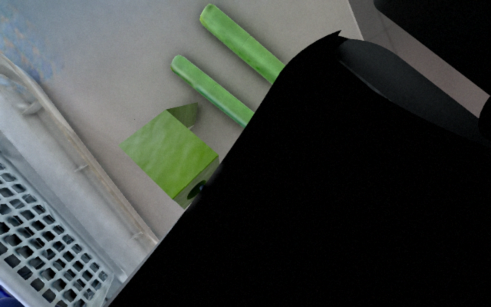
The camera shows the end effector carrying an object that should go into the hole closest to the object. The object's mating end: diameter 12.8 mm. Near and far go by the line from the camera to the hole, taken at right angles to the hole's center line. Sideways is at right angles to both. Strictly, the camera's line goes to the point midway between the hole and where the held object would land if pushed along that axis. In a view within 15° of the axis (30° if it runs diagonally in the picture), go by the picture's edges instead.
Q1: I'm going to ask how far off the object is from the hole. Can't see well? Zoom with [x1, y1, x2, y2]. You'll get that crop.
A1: [140, 120, 240, 220]
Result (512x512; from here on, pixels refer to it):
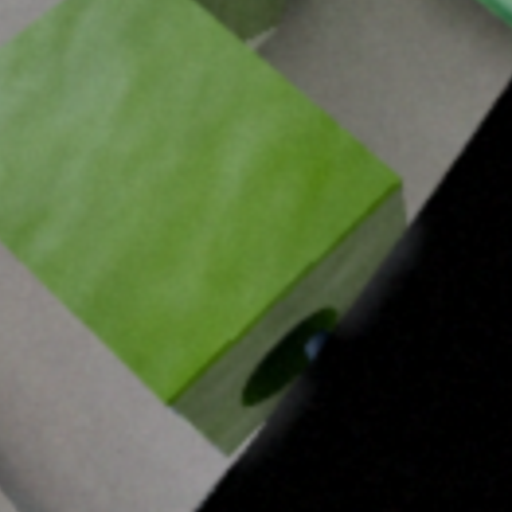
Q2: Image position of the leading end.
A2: [315, 339]
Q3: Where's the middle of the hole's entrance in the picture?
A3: [290, 356]
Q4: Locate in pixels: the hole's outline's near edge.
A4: [275, 343]
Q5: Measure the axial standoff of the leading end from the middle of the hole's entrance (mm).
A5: 3.0
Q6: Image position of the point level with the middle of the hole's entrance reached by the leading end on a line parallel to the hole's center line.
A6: [296, 321]
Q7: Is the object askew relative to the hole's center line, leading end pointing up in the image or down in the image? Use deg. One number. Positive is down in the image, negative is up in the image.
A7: 1
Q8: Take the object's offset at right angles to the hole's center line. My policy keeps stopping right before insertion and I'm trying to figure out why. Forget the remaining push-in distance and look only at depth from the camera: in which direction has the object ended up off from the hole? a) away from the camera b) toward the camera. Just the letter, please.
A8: b
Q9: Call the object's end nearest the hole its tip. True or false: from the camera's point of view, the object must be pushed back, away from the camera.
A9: True
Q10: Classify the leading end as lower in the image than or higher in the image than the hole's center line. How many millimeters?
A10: 3.2 mm higher
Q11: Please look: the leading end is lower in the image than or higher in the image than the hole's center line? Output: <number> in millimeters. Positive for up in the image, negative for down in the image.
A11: 3.2
